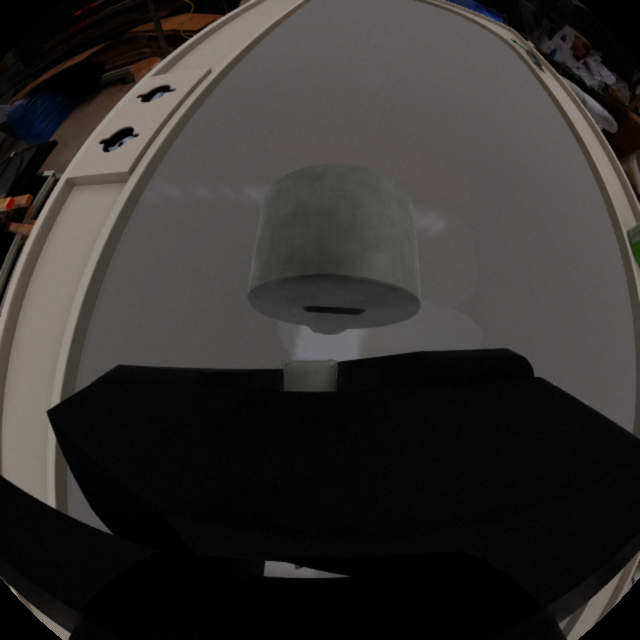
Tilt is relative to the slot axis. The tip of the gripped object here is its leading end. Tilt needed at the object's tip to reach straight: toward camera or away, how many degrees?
Away, 11°
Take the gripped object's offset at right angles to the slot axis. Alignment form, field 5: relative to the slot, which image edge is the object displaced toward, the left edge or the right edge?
Left edge
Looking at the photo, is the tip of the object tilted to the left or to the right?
To the left.
